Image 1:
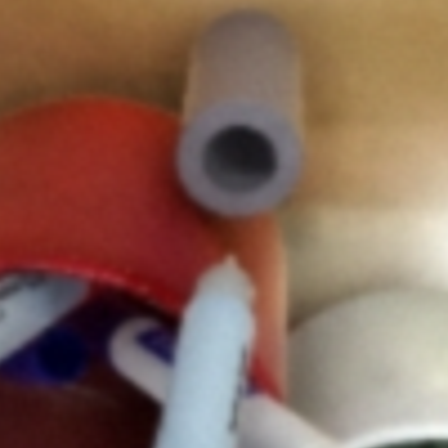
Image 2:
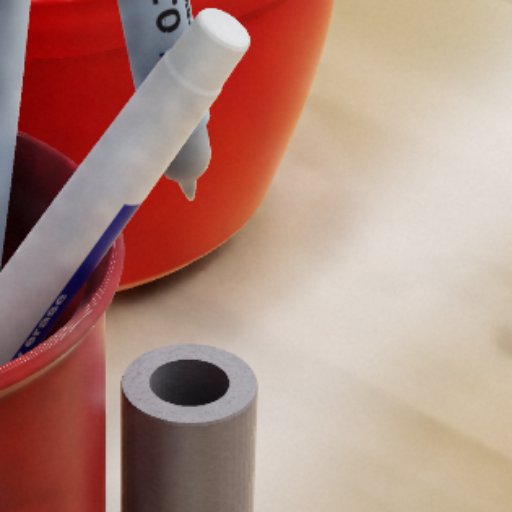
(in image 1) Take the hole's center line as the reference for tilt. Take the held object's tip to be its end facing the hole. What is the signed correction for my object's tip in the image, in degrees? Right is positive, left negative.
-4°

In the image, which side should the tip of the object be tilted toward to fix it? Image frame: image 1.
Left

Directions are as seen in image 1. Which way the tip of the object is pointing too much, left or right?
It points too much to the right.

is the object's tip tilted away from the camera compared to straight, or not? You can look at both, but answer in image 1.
no

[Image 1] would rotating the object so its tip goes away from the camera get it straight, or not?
yes
